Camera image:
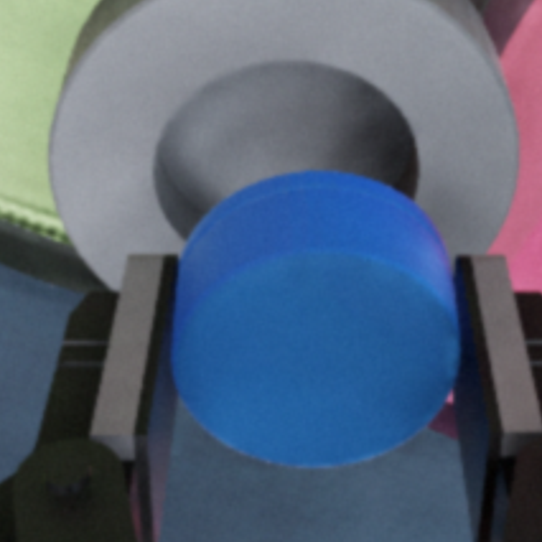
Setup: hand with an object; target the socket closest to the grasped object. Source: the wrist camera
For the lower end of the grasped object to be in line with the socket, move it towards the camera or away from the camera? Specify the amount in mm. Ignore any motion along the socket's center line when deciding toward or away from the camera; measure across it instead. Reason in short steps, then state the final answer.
Leading end at (315, 279), socket at (287, 175)
Gap along the axis ≈ 24.2 mm
Pushed straight in, it lands at (312, 185)
Its miss has a component of 10.5 px away from the camera
Scale that way ≈ 5.02 px/mm
Offset = 10.5 / 5.02 = 2.1 mm
Answer: Towards, 2.1 mm
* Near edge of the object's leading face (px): (313, 165)
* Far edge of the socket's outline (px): (290, 279)
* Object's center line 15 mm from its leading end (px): (317, 348)
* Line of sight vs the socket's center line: 35 degrees
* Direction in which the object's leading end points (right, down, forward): [-0.08, -0.50, 0.86]
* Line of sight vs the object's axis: 39 degrees
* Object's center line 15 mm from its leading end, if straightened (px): (318, 349)
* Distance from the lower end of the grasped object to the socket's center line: 4.4 mm
